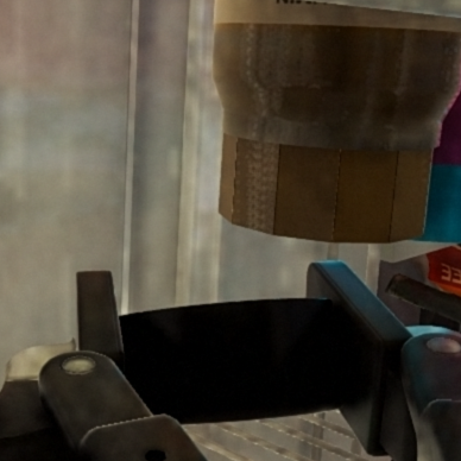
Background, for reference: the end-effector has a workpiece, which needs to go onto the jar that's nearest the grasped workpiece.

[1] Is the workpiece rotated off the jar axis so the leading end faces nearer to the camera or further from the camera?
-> Further

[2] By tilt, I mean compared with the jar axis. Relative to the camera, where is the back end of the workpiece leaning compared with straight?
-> Toward the camera

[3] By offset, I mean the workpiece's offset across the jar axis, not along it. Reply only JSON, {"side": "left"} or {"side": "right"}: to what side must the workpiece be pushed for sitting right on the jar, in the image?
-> {"side": "right"}
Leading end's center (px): (218, 311)
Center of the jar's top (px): (321, 220)
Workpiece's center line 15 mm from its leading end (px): (226, 390)

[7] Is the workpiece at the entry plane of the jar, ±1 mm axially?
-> No
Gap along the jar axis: 19.5 mm
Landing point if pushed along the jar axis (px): (224, 213)
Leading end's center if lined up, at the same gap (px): (311, 319)
